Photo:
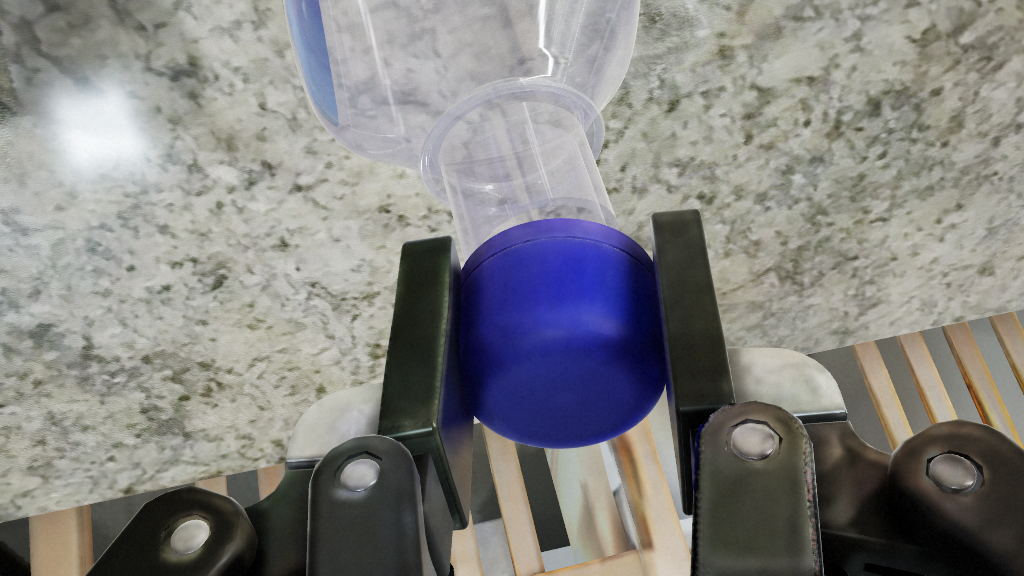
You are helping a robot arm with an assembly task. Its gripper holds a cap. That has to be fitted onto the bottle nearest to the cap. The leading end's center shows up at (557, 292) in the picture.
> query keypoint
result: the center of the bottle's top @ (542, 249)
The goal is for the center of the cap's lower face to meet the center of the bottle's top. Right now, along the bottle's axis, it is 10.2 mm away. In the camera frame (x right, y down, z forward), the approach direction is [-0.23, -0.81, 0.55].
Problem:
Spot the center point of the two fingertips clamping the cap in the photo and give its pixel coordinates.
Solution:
(554, 272)
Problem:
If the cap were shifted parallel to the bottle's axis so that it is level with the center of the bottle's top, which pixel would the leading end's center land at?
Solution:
(541, 240)
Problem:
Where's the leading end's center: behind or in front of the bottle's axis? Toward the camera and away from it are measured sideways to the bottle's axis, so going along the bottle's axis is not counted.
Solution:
in front
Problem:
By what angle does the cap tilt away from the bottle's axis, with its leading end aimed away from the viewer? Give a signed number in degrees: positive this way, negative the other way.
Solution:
13
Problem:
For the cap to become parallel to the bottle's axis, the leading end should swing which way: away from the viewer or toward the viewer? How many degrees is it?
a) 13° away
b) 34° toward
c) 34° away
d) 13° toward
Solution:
d
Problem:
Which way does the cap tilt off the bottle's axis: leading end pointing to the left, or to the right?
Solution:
right
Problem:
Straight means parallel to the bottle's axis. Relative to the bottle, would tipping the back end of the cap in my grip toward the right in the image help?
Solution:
Yes
